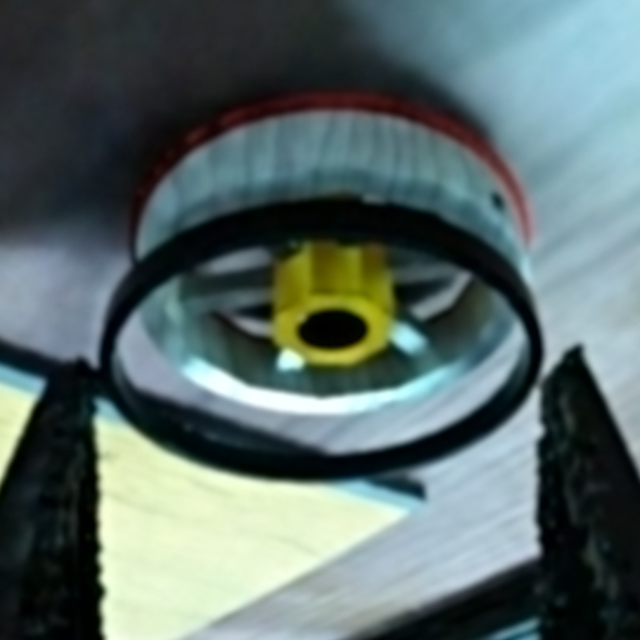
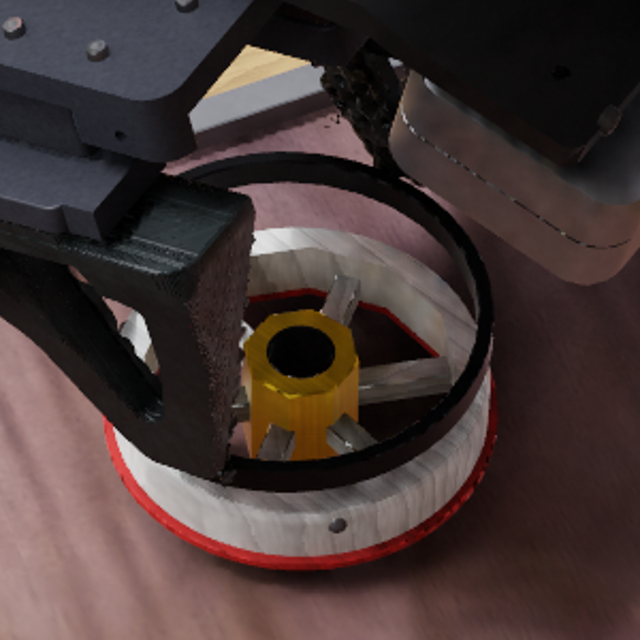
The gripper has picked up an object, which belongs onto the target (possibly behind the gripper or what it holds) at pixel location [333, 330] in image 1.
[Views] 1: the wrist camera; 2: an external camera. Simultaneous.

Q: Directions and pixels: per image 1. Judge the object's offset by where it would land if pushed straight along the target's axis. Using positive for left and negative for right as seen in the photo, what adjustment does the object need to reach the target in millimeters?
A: -2.2 mm
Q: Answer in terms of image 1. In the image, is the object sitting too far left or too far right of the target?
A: Left
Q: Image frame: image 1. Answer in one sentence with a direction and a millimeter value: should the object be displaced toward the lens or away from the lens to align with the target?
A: It should be displaced 4.3 mm toward the lens.
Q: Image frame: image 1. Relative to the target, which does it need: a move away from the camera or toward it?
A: toward
